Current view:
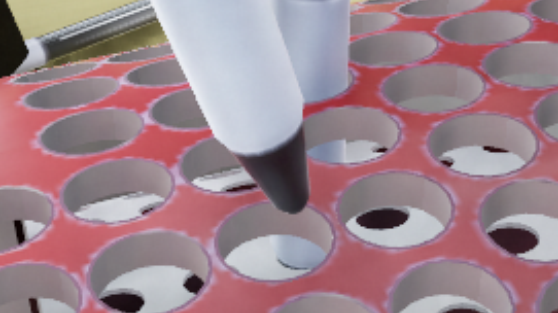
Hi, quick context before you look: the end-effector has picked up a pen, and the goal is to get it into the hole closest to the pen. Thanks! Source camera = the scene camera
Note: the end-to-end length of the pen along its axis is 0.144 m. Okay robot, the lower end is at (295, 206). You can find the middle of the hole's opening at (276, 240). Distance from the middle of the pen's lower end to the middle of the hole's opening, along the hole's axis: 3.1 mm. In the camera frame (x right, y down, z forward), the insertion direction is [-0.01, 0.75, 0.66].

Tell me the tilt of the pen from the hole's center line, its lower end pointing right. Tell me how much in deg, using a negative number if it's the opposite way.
16
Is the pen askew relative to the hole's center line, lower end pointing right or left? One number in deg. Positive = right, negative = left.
16
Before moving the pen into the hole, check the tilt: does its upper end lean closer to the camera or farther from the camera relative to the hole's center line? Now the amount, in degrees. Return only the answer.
closer, 1 deg
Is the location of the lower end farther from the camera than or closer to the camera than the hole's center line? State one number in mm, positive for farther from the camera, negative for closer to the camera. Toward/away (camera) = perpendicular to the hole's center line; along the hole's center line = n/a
2.0
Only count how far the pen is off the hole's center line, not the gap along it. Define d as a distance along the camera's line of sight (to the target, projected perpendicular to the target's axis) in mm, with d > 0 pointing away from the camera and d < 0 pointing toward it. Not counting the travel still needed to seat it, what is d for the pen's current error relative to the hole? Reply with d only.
2.0
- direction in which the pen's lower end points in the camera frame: [0.26, 0.70, 0.66]
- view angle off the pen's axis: 51 deg
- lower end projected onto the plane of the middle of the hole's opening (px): (296, 227)
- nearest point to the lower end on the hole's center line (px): (275, 219)
